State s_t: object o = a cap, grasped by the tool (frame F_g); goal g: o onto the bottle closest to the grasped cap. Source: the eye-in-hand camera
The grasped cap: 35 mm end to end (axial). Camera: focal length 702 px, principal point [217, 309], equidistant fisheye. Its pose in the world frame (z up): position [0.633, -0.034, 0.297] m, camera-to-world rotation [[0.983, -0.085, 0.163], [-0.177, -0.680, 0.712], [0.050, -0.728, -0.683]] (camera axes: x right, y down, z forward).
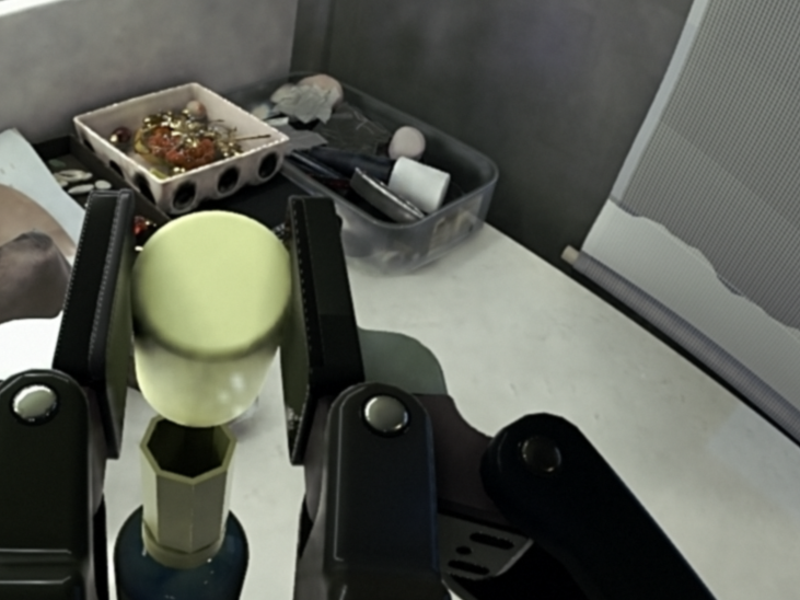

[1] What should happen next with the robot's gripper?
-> Tilt the cap's upper end 22° farther from the camera, pivoting on its leading end. Move the cap 1.9 mm left and 2.1 mm closer to the camera. Then guide it straight on.

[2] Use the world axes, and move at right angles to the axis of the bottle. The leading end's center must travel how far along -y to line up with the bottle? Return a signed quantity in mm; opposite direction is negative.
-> +1.7

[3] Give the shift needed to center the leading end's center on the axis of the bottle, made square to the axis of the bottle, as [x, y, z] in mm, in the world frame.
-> [-2.3, -1.7, 0.0]

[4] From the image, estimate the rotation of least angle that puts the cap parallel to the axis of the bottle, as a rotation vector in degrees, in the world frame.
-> [-21, 4, 0]

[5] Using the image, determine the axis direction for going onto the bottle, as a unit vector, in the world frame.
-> [0.00, 0.00, -1.00]
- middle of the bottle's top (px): [189, 443]
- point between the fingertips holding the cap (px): [210, 237]
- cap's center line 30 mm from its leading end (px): [207, 296]
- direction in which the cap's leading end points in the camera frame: [-0.05, 0.42, 0.90]
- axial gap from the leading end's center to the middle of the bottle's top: 22.3 mm
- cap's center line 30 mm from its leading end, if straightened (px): [208, 240]
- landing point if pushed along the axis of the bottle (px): [198, 435]
